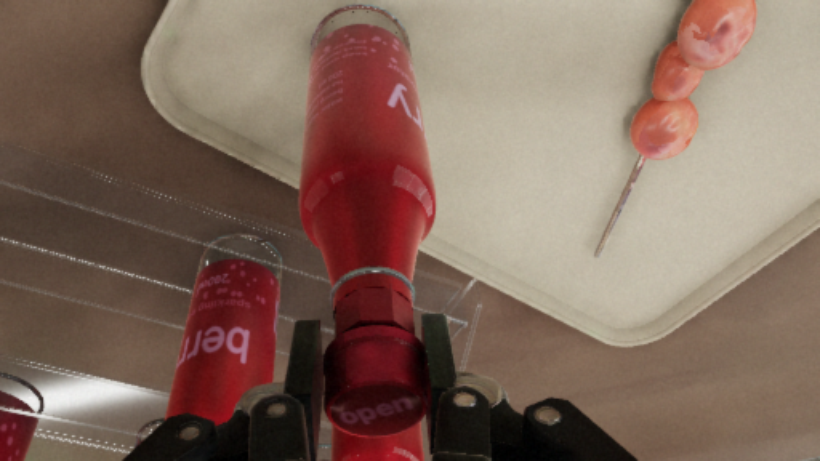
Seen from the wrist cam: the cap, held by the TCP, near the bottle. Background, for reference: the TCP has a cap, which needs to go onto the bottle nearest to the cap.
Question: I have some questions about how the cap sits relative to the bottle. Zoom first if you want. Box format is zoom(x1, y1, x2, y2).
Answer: zoom(310, 290, 480, 460)
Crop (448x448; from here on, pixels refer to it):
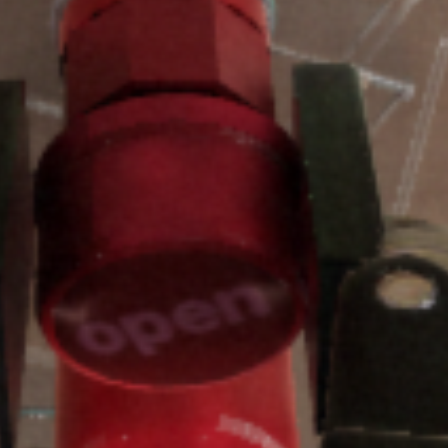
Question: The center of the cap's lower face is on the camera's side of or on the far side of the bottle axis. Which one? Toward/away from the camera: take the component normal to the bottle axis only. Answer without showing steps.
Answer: Far side
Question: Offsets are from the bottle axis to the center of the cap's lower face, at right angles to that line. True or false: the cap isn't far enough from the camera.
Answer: False
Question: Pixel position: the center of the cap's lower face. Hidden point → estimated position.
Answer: (170, 182)
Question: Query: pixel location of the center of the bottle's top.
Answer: (169, 150)
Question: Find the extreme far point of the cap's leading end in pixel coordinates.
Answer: (174, 261)
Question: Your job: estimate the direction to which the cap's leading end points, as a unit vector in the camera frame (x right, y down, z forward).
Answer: [-0.06, -0.67, 0.74]
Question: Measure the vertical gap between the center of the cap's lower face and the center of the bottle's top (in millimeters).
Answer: 3
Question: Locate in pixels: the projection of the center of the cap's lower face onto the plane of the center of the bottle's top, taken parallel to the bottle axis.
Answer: (169, 160)
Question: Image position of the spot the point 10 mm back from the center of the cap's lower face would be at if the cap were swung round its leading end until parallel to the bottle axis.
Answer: (174, 258)
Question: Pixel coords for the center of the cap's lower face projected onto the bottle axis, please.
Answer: (170, 171)
